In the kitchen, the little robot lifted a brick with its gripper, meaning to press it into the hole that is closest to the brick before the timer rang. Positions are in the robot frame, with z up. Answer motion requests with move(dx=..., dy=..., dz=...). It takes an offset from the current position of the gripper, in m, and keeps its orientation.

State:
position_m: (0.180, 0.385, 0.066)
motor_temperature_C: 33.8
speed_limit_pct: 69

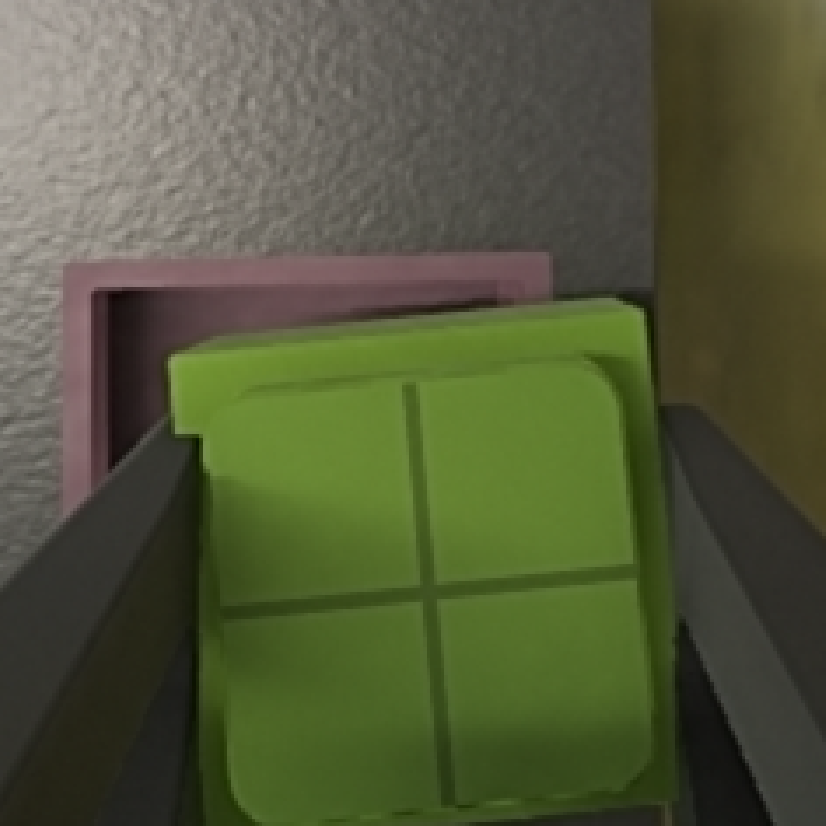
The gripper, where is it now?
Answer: (0.180, 0.385, 0.066)
